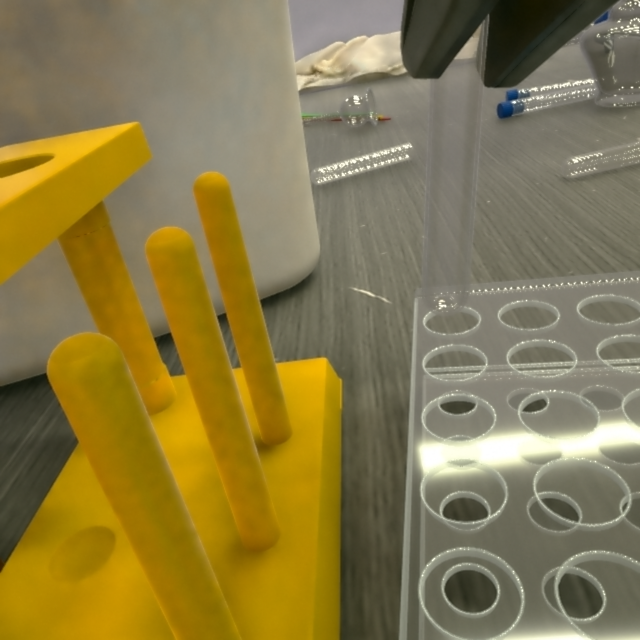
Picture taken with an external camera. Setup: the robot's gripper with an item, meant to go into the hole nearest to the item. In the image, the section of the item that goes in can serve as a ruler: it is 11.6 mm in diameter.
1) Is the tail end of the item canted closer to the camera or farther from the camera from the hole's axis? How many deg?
farther, 14 degrees
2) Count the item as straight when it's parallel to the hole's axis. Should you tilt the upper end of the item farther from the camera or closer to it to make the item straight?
closer
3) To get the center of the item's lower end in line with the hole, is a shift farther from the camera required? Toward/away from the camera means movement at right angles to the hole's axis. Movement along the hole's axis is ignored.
yes
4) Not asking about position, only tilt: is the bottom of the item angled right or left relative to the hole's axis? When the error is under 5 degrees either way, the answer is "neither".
left
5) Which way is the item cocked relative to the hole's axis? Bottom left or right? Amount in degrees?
left, 7 degrees
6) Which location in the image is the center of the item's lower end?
(443, 315)
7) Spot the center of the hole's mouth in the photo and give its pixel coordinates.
(451, 319)
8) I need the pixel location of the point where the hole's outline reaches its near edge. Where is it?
(452, 333)
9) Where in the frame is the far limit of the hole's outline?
(450, 306)
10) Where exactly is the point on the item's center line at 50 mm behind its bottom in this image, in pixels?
(455, 102)
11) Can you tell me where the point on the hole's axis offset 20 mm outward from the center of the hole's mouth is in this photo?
(446, 247)
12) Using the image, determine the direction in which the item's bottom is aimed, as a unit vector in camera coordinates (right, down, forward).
[0.01, 0.96, 0.29]
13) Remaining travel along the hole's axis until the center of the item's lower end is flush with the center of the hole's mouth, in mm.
2.8 mm
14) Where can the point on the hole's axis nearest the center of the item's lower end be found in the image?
(450, 309)
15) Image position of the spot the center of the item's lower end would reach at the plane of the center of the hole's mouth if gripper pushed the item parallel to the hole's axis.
(444, 324)
